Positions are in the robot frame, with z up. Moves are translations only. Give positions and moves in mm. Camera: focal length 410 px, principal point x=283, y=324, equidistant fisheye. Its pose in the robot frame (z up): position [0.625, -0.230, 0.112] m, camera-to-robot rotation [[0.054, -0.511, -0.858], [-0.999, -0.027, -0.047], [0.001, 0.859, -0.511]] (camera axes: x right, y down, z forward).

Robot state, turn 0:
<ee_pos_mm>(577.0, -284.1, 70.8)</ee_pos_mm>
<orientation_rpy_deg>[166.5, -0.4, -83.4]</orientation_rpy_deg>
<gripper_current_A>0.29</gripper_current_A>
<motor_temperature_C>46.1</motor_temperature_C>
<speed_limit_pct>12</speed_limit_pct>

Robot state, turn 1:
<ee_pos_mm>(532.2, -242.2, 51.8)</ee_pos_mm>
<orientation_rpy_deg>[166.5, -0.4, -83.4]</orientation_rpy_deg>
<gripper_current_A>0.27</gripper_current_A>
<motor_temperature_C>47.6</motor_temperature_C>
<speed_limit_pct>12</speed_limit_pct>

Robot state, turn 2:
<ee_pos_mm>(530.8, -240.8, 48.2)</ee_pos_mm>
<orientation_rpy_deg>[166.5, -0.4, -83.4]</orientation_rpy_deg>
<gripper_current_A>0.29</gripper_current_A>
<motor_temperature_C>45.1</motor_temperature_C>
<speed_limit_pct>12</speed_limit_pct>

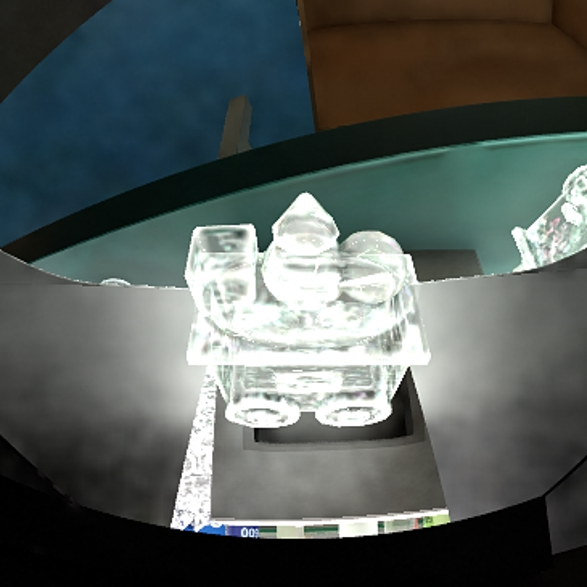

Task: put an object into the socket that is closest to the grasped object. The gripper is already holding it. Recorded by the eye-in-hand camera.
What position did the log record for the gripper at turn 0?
(577.0, -284.1, 70.8)

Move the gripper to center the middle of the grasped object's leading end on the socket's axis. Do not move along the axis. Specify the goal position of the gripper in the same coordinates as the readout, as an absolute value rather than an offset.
(531.8, -248.8, 49.9)
